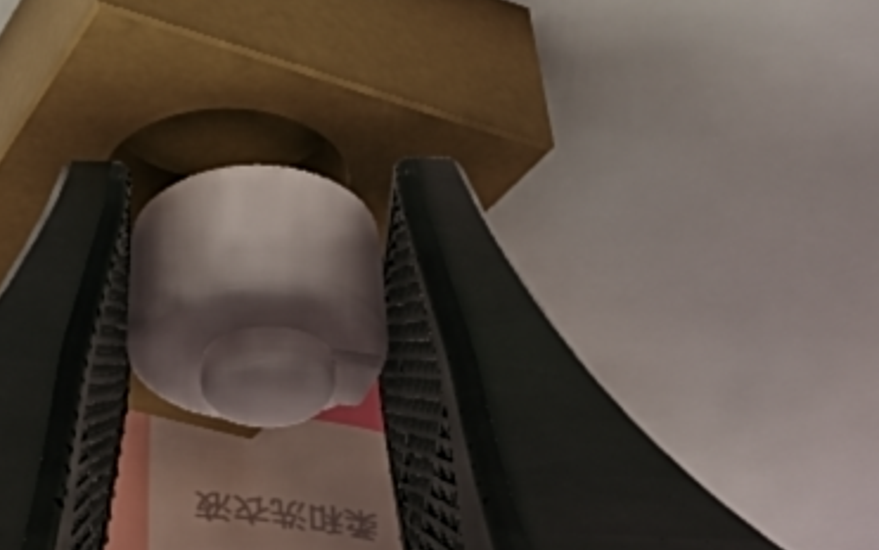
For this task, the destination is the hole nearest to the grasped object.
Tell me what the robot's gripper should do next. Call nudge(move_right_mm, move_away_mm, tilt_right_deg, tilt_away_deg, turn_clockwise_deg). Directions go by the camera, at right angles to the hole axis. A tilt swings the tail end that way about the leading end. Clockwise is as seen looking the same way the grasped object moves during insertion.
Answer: nudge(-3.0, 4.5, 0, 0, 0)
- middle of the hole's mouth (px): [224, 186]
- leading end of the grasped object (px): [254, 235]
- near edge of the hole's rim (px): [222, 107]
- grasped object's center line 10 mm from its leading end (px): [256, 319]
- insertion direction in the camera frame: [0.01, -0.73, 0.68]
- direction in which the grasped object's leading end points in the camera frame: [0.02, -0.73, 0.69]
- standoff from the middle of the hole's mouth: 9.5 mm
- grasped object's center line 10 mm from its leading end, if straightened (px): [257, 319]
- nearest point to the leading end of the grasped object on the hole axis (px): [226, 260]
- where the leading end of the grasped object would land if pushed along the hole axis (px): [252, 161]
